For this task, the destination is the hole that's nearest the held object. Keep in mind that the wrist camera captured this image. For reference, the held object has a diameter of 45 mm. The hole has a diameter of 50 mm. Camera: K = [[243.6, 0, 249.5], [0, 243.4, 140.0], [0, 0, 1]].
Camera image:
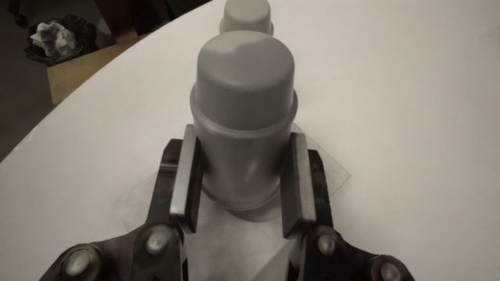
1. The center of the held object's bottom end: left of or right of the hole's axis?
left
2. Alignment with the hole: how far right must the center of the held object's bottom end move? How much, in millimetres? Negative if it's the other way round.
9
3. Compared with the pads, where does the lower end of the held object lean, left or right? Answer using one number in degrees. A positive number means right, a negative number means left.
2
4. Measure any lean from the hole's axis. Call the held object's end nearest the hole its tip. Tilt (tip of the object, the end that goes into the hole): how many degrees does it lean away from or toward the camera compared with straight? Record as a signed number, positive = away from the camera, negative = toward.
-10°
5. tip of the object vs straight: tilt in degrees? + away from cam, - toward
-10°
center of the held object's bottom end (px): (240, 169)
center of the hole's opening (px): (257, 174)
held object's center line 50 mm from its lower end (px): (246, 99)
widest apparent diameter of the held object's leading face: 87 px
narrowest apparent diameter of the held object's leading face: 76 px
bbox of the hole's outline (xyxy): [211, 133, 303, 222]
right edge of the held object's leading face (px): (283, 176)
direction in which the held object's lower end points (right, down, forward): [-0.07, 0.59, 0.81]
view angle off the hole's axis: 19°
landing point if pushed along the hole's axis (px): (239, 172)
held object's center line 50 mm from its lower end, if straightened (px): (243, 120)
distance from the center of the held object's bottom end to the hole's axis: 9 mm
